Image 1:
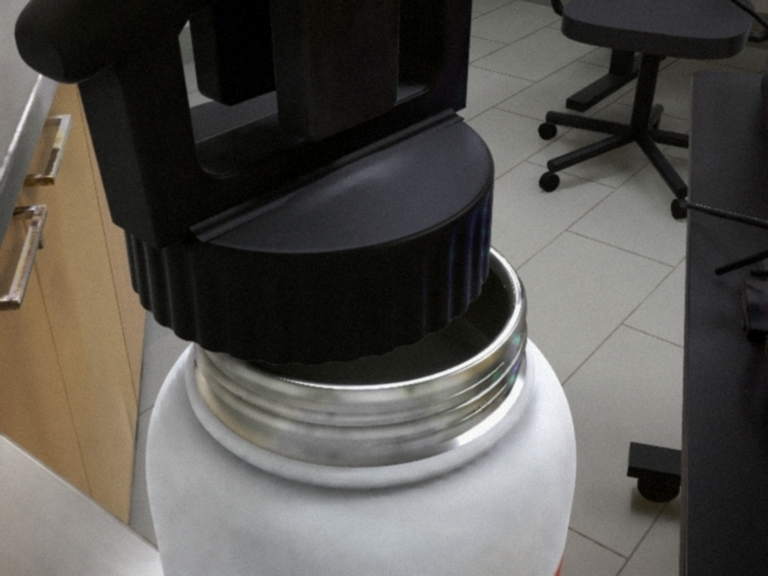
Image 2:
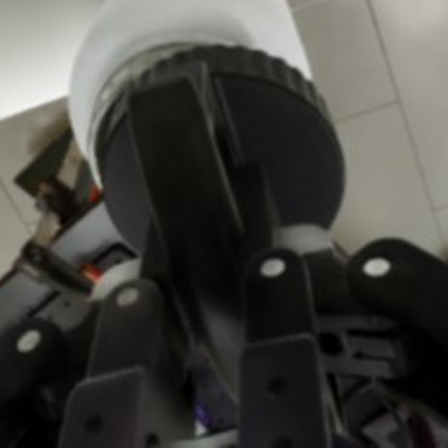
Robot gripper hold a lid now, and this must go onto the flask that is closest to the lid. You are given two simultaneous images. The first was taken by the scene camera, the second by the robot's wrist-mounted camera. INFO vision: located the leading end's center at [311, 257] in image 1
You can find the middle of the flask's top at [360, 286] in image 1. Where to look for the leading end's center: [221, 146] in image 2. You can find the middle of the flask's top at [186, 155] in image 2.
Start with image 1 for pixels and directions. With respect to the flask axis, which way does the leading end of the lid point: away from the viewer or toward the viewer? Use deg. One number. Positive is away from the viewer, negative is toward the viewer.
1
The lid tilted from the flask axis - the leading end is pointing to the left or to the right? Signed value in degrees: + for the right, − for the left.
-1
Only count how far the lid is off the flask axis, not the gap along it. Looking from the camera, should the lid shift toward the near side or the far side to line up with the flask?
Near side
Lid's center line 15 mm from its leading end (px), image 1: [309, 189]
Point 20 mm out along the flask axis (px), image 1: [358, 192]
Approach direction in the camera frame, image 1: [0.00, 0.84, 0.55]
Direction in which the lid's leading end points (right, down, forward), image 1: [-0.02, 0.82, 0.57]
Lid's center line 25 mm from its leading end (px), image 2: [219, 192]
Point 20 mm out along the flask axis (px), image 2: [183, 192]
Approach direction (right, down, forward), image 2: [0.02, -0.38, 0.92]
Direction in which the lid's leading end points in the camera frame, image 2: [0.05, -0.38, 0.92]
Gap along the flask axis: 2 mm
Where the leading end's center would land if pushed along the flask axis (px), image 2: [221, 143]
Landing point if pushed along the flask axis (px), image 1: [312, 266]
